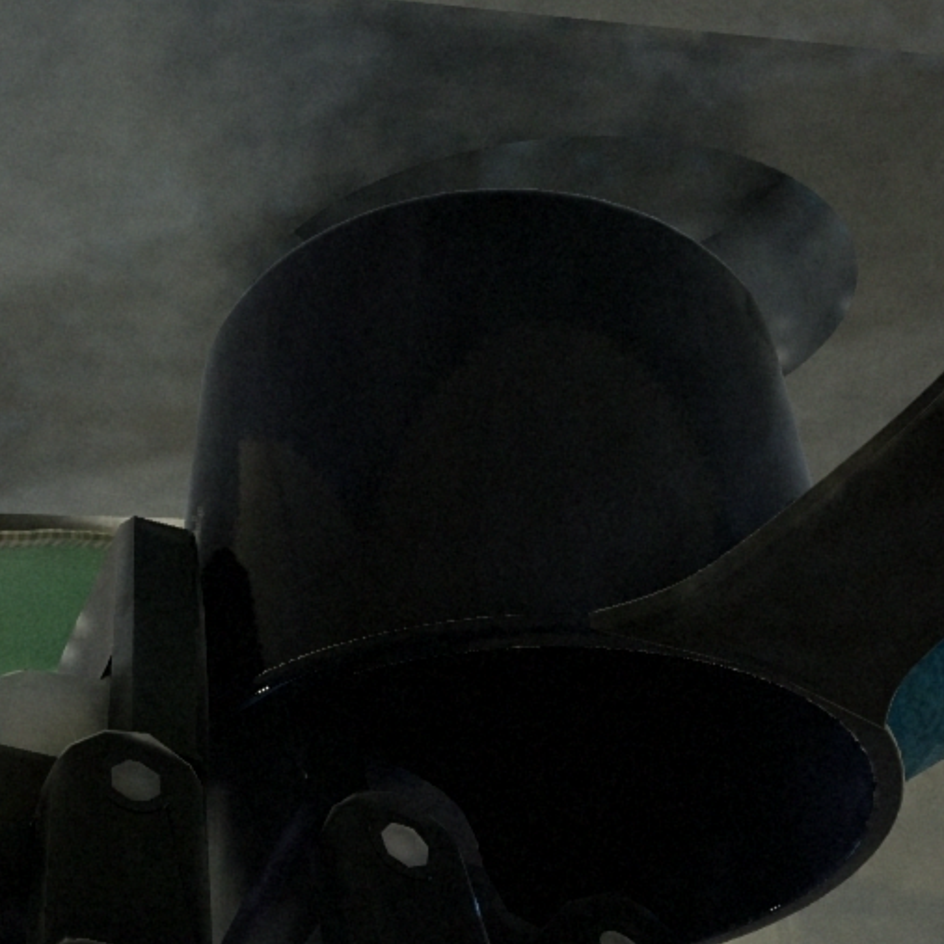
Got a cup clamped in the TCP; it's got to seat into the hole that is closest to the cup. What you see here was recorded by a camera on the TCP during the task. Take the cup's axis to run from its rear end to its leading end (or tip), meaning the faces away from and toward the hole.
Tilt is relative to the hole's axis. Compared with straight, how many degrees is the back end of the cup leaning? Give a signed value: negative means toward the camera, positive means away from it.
-14°
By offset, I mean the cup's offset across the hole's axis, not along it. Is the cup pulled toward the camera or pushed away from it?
pulled
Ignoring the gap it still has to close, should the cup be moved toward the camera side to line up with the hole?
No
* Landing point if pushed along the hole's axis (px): (481, 312)
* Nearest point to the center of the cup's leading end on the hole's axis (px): (556, 397)
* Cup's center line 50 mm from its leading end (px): (512, 743)
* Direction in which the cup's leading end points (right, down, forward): [-0.03, -0.80, 0.60]
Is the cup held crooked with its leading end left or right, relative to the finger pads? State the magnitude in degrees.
Left, 3 deg
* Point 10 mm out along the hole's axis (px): (555, 390)
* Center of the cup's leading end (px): (487, 389)
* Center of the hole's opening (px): (548, 321)
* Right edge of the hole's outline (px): (854, 291)
